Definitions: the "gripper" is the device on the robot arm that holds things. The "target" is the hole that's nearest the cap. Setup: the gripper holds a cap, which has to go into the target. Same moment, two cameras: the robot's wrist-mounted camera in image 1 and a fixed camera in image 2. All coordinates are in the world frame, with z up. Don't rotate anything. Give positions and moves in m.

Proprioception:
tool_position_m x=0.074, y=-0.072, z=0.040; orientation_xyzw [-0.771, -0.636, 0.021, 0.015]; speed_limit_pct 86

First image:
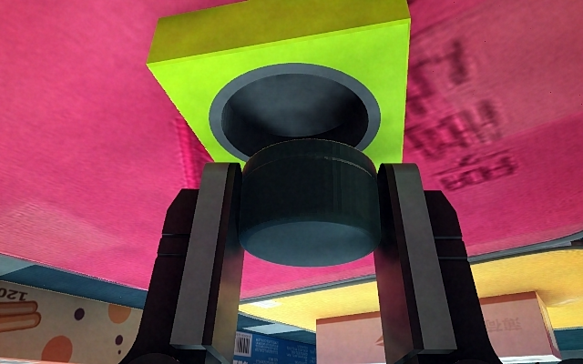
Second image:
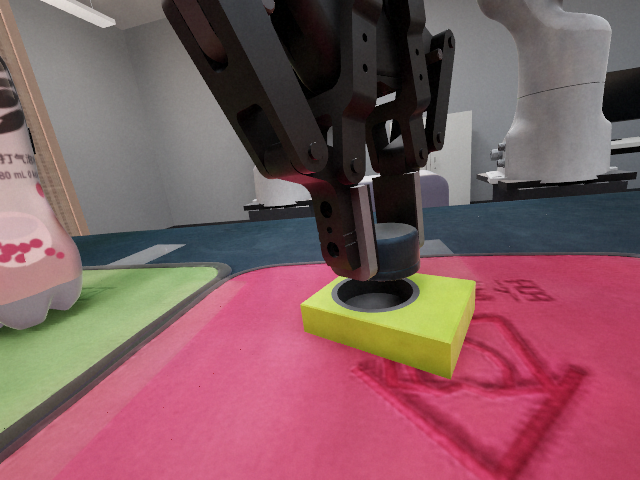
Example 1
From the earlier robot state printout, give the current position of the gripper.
x=0.074, y=-0.072, z=0.040

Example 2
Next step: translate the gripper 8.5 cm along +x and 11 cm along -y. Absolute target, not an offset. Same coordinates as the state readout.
x=0.159, y=-0.182, z=0.040
